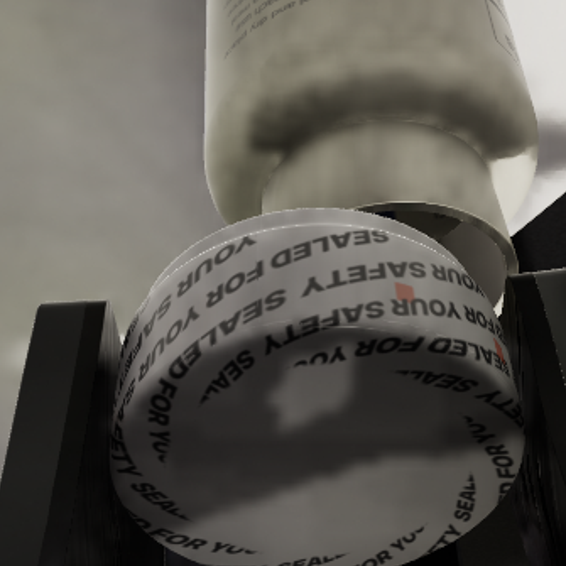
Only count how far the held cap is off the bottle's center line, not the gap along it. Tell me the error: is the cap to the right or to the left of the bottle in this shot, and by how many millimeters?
To the left, 9.4 millimeters

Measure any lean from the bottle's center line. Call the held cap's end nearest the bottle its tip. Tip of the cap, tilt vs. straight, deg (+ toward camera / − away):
-9°

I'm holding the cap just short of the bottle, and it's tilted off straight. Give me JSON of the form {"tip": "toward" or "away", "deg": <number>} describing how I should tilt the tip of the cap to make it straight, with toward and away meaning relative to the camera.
{"tip": "toward", "deg": 9}

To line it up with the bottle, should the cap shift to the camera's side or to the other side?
the other side
